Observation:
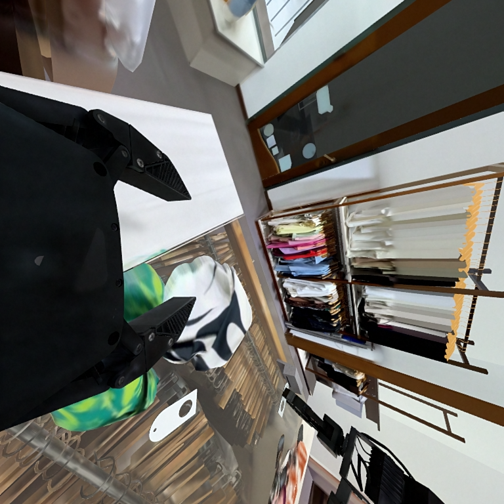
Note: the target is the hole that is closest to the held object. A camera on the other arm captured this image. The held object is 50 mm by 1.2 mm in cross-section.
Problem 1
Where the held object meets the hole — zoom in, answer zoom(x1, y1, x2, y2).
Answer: zoom(250, 350, 350, 450)
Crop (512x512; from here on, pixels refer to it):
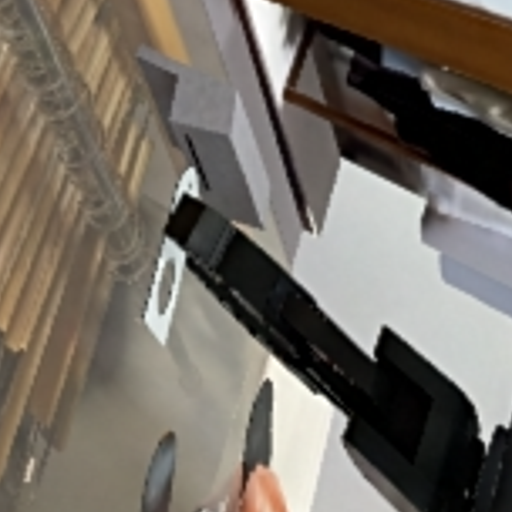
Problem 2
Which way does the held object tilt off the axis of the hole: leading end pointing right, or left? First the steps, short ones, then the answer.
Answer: Leading end at [193, 169]
50 mm back along its center line: [172, 257]
If it were straight, that would be at [178, 256]
The difference has a component of 6.6 px left
At about 1.72 px/mm, that's 6.6 / 1.72 = 3.8 mm
Its tail end leans asin(3.8 / 50) = 4° that way, so its leading end points right
Answer: Right
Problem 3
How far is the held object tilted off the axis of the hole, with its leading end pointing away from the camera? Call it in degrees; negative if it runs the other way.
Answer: -9
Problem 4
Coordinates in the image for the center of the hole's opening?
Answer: [197, 163]
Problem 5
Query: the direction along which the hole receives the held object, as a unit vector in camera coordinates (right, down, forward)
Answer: [0.38, -0.44, 0.81]
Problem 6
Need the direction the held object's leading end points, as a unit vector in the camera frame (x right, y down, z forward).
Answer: [0.44, -0.56, 0.70]
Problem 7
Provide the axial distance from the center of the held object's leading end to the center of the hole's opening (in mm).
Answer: 2.4 mm
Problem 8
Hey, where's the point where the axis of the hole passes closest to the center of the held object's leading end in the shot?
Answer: [197, 167]
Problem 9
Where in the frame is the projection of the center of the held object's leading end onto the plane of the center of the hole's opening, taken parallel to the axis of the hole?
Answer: [194, 165]
